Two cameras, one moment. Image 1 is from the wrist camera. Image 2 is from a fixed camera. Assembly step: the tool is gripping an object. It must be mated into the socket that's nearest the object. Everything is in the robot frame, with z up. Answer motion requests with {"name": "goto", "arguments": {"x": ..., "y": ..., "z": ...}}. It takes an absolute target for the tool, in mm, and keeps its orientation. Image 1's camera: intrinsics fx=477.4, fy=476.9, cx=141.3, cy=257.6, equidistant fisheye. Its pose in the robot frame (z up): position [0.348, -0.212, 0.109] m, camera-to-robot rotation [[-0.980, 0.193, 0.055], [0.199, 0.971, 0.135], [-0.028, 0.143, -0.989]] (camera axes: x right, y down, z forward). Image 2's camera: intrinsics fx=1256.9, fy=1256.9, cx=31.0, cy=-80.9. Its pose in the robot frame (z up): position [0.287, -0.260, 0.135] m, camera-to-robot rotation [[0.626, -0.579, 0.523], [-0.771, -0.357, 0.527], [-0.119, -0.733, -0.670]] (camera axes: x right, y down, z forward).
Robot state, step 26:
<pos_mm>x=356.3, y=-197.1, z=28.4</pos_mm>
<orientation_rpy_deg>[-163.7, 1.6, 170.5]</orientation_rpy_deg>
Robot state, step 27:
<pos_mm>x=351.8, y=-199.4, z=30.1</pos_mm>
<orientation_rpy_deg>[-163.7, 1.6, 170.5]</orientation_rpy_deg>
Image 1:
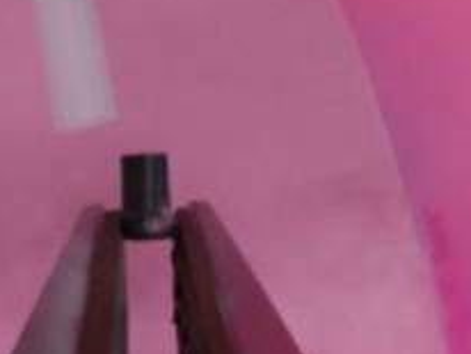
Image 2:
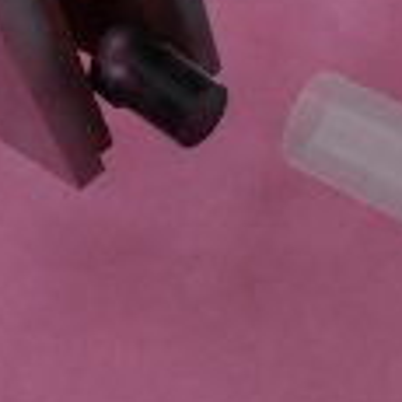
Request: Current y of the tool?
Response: -199.4

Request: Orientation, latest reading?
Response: [-163.7, 1.6, 170.5]
